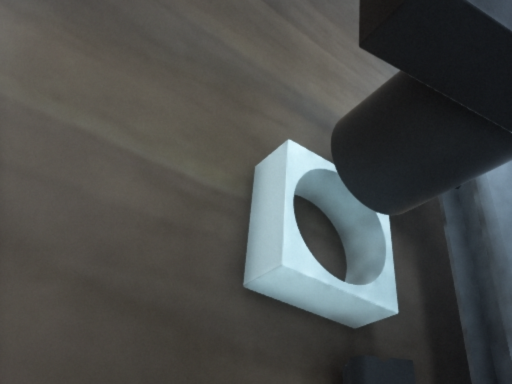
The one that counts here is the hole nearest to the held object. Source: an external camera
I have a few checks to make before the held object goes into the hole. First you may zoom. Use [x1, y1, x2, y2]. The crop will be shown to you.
[202, 60, 512, 370]
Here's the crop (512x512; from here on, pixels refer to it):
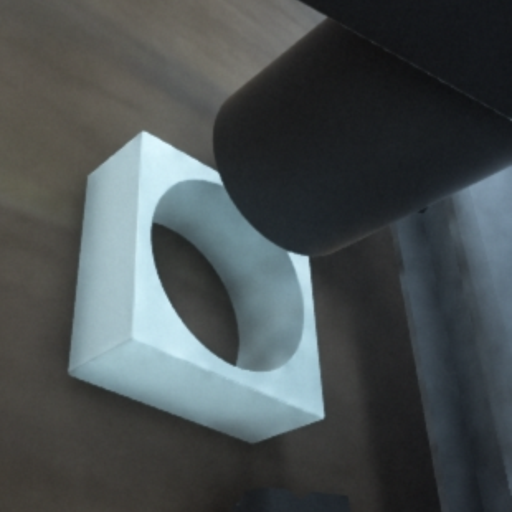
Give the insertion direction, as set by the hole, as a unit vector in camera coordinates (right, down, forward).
[-0.58, 0.44, 0.69]
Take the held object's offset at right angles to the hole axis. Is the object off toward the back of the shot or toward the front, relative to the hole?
Toward the back
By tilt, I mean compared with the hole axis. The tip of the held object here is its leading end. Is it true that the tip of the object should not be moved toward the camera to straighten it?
No
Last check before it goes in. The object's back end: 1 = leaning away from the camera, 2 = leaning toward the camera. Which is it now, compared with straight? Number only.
2
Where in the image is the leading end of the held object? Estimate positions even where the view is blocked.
(286, 170)
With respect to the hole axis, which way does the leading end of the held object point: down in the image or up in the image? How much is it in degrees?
0.6 deg up
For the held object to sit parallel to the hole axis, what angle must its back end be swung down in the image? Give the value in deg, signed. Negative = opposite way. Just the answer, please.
-0.6
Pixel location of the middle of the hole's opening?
(232, 271)
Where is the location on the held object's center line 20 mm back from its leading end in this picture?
(364, 120)
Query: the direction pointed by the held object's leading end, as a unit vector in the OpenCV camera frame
[-0.48, 0.38, 0.79]
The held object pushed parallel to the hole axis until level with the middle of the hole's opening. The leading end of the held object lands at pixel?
(225, 209)
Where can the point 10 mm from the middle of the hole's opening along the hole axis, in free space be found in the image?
(269, 250)
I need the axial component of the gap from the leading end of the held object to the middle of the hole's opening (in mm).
16.9
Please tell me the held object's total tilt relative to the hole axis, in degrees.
8.6
